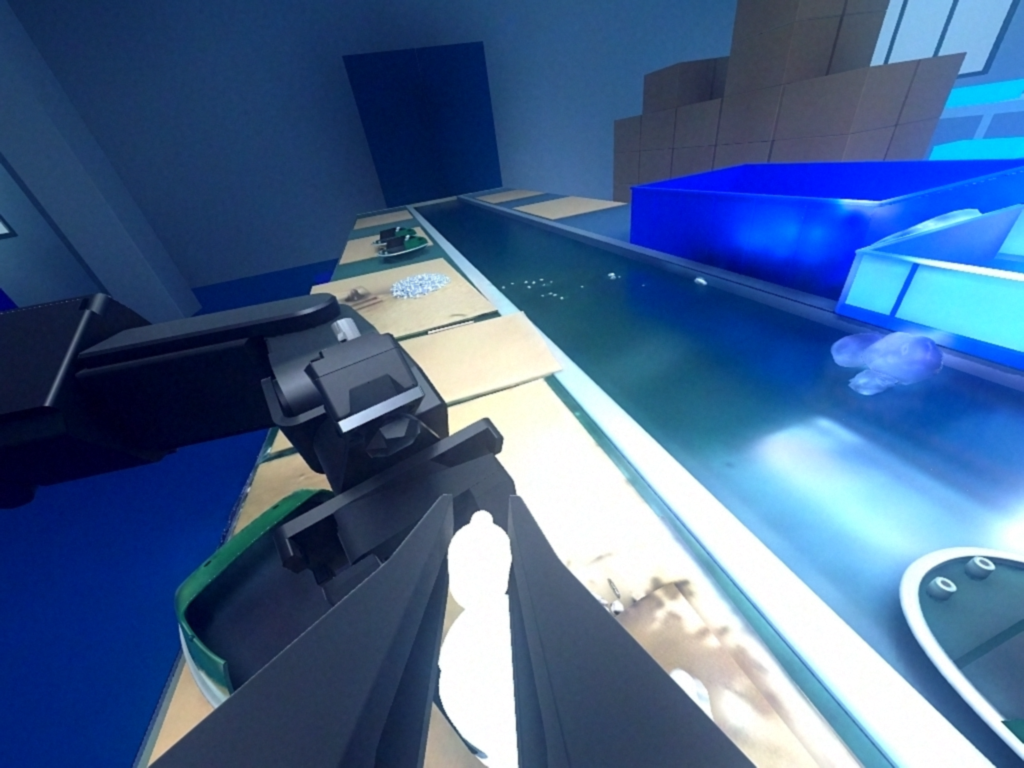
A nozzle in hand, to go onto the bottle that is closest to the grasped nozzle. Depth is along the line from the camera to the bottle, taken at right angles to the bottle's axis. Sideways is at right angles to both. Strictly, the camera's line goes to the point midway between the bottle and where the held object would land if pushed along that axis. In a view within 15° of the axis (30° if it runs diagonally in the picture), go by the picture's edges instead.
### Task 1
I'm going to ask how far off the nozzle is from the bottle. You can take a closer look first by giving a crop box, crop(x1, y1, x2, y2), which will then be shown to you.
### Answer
crop(320, 410, 600, 690)
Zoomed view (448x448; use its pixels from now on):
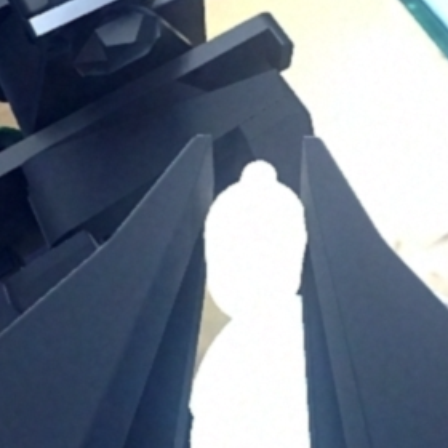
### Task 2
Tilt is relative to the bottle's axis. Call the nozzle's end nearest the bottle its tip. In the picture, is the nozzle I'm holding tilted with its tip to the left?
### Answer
Yes
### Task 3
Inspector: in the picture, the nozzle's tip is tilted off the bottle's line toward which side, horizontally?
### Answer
Left
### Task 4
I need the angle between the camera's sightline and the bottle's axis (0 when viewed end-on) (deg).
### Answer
25.6
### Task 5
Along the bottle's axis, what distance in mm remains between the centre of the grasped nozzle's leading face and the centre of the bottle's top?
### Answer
28.7 mm
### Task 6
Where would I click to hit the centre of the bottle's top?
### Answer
(265, 345)
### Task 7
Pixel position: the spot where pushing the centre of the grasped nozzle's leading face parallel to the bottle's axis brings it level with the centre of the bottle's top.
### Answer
(280, 343)
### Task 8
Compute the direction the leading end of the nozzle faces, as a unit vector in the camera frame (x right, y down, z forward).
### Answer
[-0.05, 0.74, 0.68]
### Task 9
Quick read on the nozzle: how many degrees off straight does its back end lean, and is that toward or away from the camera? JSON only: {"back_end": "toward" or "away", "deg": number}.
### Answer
{"back_end": "toward", "deg": 13.1}
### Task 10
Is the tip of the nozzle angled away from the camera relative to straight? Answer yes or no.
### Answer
yes
